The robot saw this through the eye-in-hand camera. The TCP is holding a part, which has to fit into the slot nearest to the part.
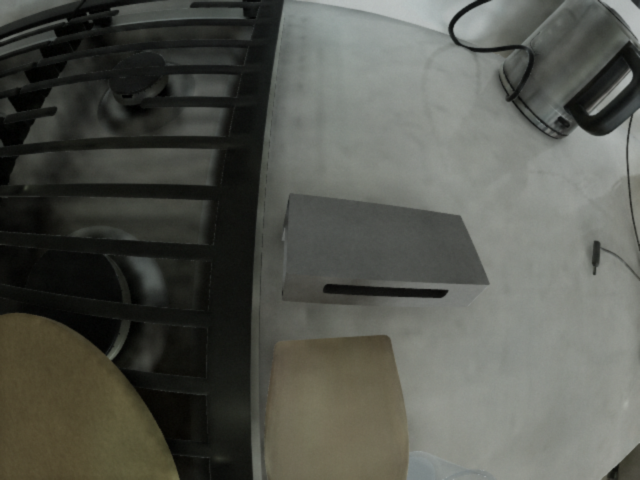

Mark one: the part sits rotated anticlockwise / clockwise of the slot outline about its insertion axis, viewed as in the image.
anticlockwise

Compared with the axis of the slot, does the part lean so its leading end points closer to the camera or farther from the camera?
farther

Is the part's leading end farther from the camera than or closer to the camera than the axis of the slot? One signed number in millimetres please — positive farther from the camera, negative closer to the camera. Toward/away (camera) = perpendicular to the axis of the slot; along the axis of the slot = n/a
18.5

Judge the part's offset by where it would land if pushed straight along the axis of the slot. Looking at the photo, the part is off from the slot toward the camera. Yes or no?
No

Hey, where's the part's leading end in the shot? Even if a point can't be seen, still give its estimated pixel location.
[332, 338]

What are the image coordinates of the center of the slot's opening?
[389, 292]

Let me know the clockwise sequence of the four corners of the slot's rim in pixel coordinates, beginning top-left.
[325, 283], [450, 289], [442, 298], [321, 293]

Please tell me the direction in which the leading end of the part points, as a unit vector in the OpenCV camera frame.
[-0.01, -0.59, 0.80]

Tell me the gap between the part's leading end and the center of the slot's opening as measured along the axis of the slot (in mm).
12.4 mm

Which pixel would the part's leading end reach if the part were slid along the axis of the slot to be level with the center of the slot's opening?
[330, 317]
